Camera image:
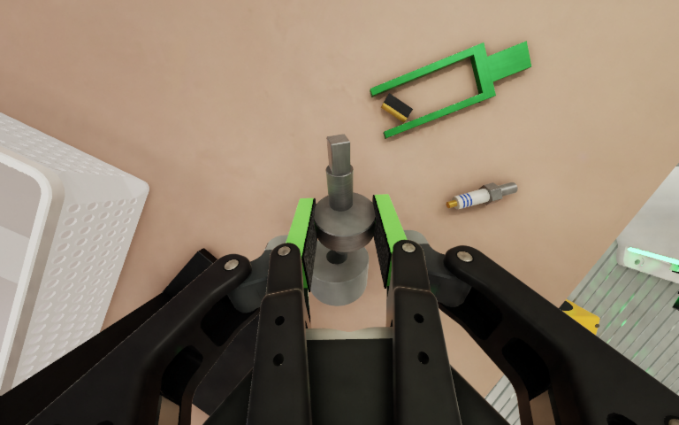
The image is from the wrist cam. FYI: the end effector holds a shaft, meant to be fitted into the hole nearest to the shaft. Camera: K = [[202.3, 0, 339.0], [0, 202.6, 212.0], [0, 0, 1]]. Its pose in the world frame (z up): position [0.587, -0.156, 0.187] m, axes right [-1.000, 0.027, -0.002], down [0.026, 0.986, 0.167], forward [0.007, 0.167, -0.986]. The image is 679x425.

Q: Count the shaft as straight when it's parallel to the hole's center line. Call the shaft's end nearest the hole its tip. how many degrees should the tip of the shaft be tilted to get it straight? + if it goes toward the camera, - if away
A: +10°
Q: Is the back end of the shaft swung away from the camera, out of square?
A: No
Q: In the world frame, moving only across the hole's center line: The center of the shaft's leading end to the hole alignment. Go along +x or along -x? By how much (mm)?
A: +x, 4.8 mm
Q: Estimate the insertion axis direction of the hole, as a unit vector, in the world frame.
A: [0.00, 0.91, -0.42]
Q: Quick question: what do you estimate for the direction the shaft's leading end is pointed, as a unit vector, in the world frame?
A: [-0.02, 0.82, -0.57]
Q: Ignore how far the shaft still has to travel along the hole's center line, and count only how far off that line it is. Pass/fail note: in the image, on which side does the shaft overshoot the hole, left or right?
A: Right
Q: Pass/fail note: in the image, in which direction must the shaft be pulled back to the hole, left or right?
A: Left
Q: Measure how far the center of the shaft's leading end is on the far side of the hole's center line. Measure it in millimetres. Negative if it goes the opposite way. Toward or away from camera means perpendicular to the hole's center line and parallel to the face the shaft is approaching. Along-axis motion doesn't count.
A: +0.3
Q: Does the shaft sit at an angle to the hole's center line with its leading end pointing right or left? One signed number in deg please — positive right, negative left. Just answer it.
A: +1
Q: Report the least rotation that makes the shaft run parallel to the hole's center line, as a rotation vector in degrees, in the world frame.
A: [10, 0, -1]
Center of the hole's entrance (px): (336, 256)
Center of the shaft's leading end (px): (343, 248)
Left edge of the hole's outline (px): (326, 256)
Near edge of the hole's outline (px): (337, 264)
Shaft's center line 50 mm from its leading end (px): (340, 196)
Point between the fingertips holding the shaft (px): (344, 212)
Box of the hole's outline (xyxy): [326, 248, 347, 264]
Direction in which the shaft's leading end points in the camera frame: [0.04, 0.72, 0.70]
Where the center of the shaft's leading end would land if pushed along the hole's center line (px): (343, 255)
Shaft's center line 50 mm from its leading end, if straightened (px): (341, 187)
